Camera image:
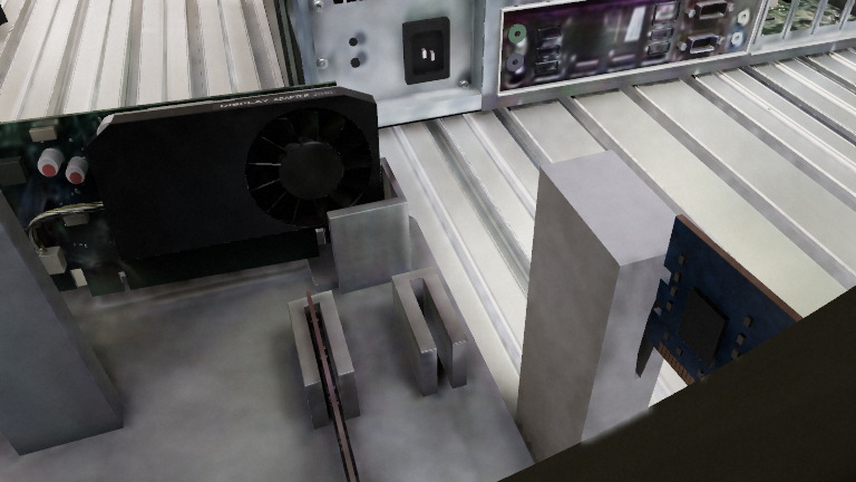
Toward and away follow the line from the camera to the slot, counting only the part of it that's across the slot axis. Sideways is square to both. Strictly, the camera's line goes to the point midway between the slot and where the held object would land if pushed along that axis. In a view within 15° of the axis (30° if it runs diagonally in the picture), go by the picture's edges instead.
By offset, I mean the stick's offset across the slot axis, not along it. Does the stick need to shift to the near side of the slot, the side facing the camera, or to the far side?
far
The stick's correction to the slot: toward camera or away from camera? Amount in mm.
Away from camera, 20.5 mm.
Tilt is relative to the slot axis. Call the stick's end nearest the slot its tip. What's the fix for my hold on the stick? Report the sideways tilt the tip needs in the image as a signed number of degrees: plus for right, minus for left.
3.4°
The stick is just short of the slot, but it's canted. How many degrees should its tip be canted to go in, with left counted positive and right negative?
-3.4°
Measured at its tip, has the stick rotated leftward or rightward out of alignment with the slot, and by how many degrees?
Leftward, 3.4°
